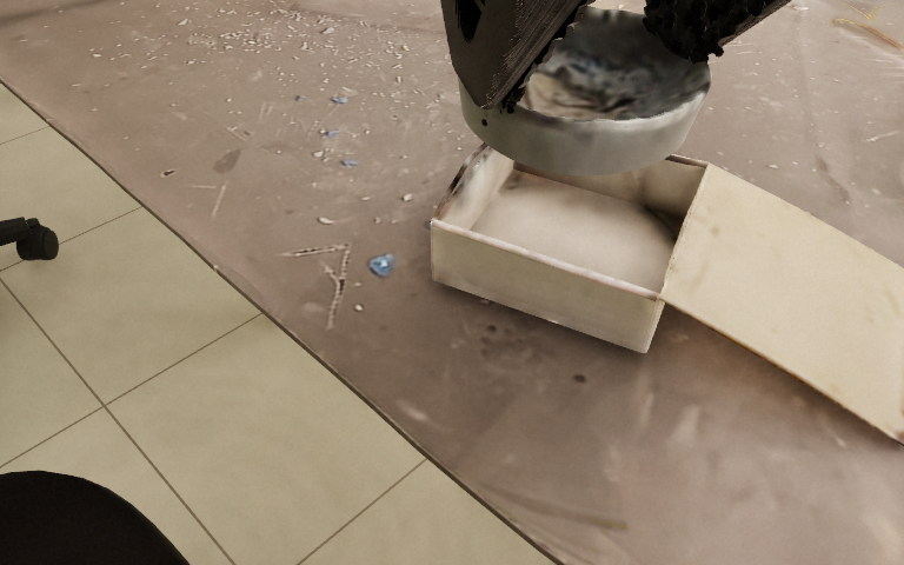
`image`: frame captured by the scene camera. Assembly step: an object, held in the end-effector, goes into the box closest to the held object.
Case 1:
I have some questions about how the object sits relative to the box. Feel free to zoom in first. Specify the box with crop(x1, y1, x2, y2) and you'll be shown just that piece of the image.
crop(190, 0, 710, 520)
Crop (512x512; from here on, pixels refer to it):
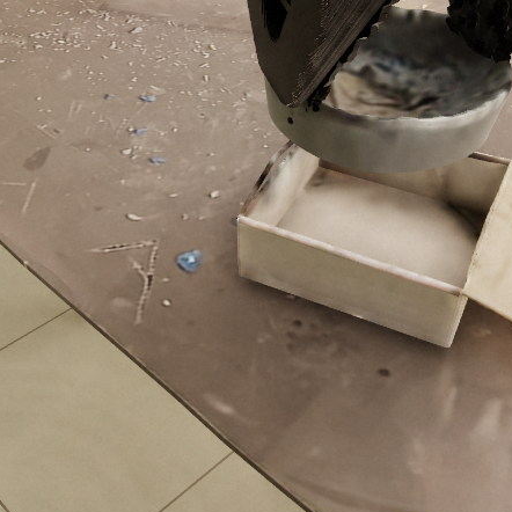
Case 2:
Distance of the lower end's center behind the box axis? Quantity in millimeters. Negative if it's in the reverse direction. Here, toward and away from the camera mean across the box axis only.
0.6
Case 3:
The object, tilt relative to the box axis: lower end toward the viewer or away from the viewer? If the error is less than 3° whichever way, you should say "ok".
ok
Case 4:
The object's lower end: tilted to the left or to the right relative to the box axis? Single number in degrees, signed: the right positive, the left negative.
-1
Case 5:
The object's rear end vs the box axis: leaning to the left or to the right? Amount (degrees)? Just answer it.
Right, 1°
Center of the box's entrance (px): (382, 189)
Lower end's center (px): (377, 112)
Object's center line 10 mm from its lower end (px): (383, 71)
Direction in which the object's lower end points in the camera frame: [-0.03, 0.71, 0.70]
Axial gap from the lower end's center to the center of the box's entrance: 20.3 mm
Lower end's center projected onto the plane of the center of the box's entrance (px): (366, 186)
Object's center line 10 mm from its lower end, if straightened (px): (382, 71)
